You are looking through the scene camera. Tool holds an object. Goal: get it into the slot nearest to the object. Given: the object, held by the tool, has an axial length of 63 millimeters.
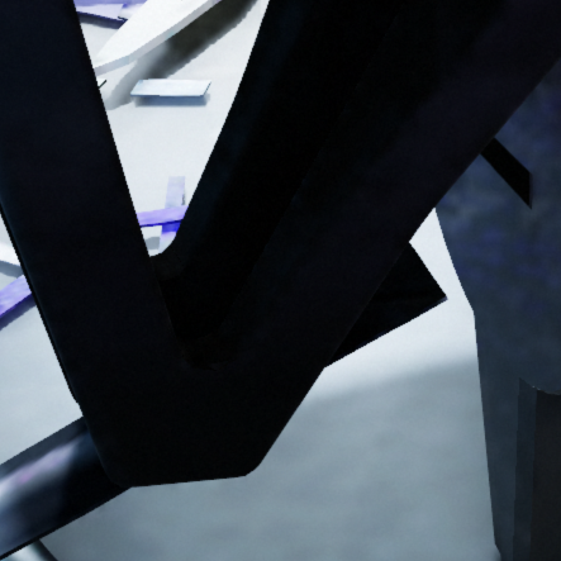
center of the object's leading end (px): [425, 263]
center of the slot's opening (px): [496, 155]
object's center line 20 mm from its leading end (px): [255, 361]
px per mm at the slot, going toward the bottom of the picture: 9.7
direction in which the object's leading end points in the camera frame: [0.85, -0.50, 0.20]
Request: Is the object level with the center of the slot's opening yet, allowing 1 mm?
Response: no
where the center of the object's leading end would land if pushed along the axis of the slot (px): [502, 245]
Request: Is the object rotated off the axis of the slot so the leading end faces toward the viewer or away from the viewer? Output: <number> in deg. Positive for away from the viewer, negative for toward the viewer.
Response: -11
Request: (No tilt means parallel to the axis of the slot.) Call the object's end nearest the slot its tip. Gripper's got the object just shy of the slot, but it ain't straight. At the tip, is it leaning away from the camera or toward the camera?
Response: Toward
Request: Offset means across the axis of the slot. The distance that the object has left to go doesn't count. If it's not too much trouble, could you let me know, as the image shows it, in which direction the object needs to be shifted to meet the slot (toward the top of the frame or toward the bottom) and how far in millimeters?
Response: Toward the top of the frame, 9.3 mm
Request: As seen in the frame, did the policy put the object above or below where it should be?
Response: Below
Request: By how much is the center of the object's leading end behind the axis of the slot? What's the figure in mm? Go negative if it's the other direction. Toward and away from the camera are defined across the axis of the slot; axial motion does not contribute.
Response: 4.4
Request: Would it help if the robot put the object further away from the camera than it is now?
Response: No
